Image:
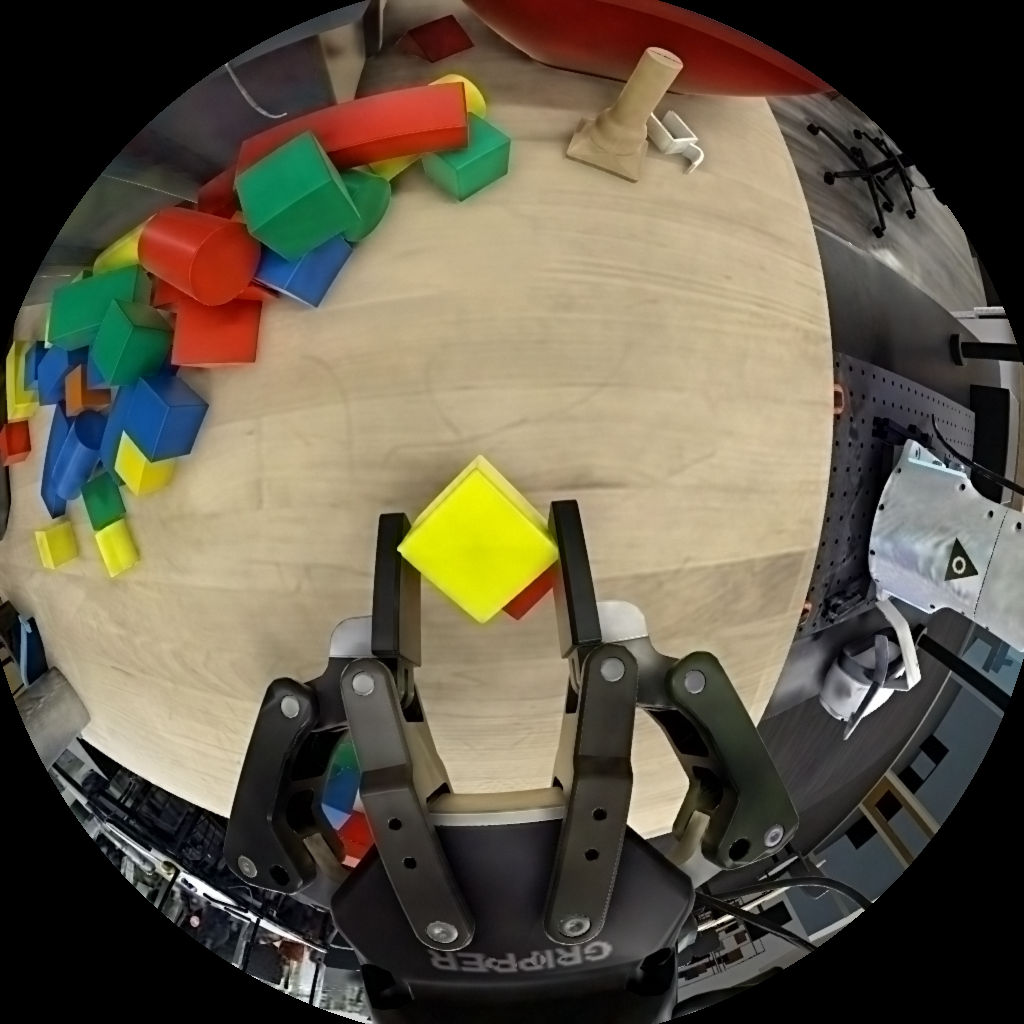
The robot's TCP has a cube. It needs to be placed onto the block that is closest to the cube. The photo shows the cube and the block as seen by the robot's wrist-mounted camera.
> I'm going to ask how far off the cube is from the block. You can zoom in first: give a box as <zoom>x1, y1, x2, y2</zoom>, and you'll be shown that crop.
<zoom>300, 290, 730, 720</zoom>
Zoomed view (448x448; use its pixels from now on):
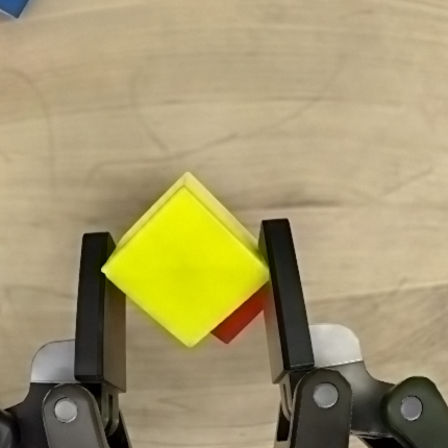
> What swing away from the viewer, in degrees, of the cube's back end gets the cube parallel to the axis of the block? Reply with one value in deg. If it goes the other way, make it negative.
0
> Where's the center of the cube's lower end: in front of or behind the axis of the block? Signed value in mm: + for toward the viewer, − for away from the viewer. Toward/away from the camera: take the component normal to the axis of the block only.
+21.4
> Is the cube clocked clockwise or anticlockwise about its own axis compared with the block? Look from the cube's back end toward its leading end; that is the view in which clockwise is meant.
clockwise
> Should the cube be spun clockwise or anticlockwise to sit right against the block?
anticlockwise
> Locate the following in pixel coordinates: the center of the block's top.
x=223, y=293
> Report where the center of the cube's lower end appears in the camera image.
x=189, y=238
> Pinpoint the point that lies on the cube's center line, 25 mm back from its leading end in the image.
x=187, y=267
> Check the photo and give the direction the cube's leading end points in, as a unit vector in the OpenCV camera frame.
[-0.05, -0.26, 0.96]
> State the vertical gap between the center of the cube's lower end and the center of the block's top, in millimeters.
5.2 mm
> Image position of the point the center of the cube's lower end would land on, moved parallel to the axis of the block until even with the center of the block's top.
x=189, y=234
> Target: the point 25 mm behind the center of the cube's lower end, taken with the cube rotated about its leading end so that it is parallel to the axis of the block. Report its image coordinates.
x=188, y=267
